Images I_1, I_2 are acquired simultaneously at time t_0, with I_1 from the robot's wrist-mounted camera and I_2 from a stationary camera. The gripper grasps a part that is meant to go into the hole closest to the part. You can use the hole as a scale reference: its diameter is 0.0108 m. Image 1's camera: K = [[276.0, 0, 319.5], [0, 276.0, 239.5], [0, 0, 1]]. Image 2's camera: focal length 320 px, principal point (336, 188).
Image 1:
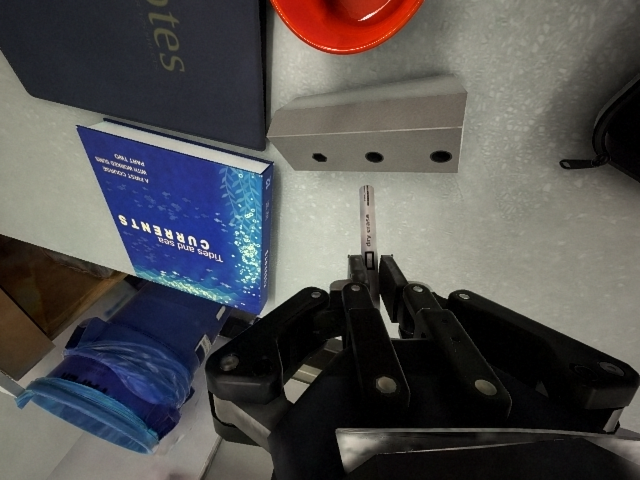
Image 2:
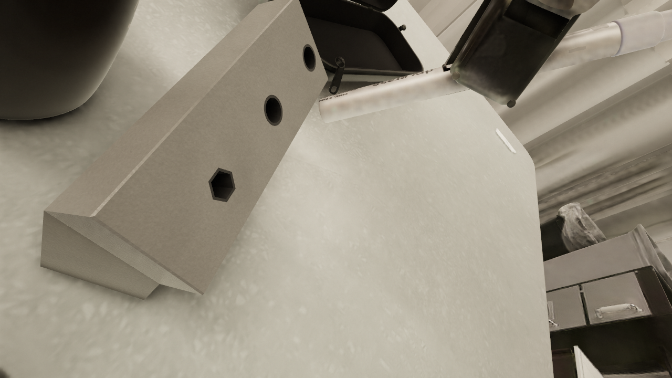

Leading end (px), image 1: (366, 188)
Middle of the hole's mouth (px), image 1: (374, 157)
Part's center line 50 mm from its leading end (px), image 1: (369, 257)
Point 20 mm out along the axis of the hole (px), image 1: (368, 182)
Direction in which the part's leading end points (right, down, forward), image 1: [0.02, -0.93, 0.36]
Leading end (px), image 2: (322, 111)
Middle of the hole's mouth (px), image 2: (273, 110)
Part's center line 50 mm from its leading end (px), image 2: (451, 79)
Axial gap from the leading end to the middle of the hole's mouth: 24.0 mm
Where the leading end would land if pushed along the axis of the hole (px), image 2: (274, 114)
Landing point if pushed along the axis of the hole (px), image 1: (373, 158)

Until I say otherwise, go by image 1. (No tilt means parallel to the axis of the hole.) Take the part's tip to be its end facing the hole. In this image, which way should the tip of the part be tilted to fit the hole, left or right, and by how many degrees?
Right, 13 degrees

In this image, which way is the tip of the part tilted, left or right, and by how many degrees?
Left, 13 degrees

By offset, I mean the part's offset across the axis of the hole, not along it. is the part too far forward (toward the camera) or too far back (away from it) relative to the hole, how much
too far back, 1.8 mm

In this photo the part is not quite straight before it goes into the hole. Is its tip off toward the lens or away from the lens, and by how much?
Away from the lens, 6°

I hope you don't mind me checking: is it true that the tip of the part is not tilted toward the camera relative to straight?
Yes

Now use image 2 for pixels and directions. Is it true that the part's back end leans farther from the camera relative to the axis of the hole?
Yes

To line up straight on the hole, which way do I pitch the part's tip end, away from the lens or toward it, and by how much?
Away from the lens, 12°
